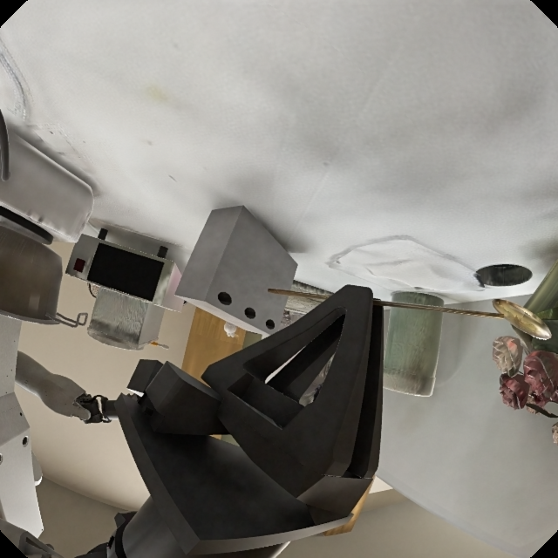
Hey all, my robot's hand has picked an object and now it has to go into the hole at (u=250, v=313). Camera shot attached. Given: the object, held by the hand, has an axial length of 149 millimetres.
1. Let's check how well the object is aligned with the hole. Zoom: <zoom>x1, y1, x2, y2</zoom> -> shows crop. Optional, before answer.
<zoom>210, 220, 330, 340</zoom>
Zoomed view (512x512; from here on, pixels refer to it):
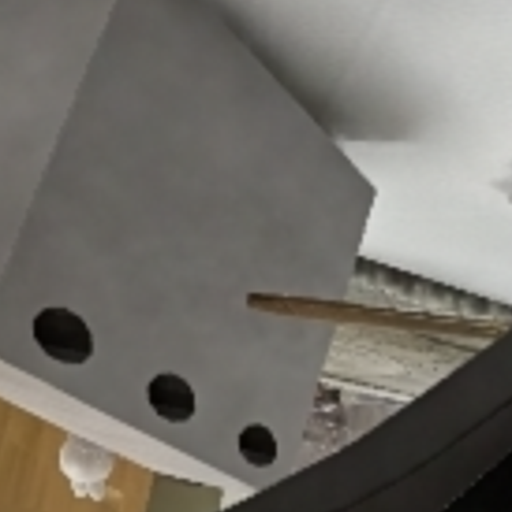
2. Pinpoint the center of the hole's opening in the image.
[172, 397]
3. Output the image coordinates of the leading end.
[251, 301]
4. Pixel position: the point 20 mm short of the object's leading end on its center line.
[353, 314]
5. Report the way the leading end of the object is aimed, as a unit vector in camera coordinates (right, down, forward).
[-0.70, -0.05, 0.71]
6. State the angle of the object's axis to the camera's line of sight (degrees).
43
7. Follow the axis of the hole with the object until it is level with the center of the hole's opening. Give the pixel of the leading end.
[161, 290]
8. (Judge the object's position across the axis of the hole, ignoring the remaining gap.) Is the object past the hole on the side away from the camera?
No
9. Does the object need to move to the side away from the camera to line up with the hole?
Yes
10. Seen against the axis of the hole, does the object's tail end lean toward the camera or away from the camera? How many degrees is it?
12° toward
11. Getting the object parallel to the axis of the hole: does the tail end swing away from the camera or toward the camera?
Away
